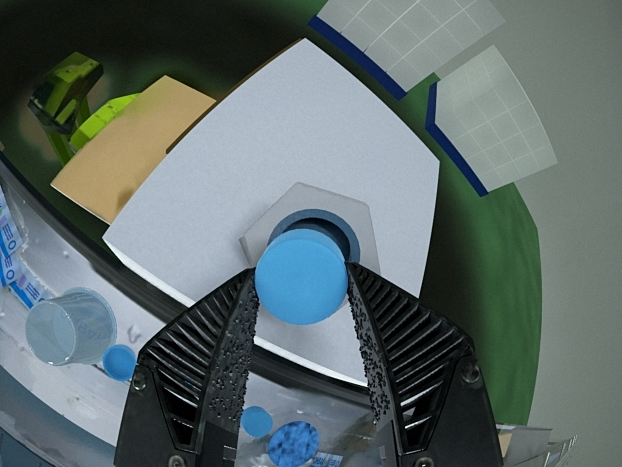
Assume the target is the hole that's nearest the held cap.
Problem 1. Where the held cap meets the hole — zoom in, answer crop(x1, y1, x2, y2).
crop(230, 180, 390, 340)
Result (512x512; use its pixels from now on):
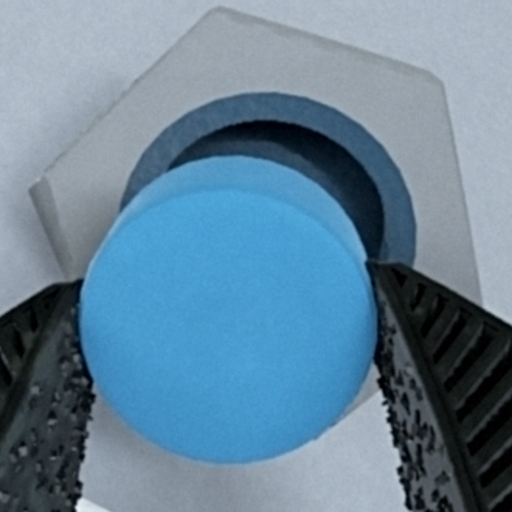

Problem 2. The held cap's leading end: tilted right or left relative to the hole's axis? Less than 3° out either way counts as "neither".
neither

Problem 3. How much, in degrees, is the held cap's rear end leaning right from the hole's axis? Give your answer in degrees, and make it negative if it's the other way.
1

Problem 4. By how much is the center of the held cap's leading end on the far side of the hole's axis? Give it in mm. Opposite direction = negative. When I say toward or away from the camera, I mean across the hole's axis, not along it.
-2.6

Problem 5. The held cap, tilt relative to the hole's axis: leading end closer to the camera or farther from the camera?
Farther

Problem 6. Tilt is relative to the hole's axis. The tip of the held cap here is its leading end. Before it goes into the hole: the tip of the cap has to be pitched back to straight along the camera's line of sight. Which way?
Toward the lens

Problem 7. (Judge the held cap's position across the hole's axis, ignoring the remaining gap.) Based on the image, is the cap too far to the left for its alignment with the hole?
Yes

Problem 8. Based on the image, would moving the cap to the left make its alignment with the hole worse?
Yes
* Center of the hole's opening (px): (265, 242)
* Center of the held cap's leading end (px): (233, 291)
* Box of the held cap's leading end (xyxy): [100, 157, 369, 413]
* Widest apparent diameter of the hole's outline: 246 px
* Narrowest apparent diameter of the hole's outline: 233 px
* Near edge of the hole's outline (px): (290, 122)
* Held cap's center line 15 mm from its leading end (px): (225, 333)
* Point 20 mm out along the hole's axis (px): (258, 288)
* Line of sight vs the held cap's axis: 18°
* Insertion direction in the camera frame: [0.06, -0.23, 0.97]
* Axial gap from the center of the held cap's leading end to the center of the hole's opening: 28.9 mm
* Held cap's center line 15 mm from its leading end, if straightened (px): (221, 341)
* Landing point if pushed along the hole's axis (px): (249, 223)
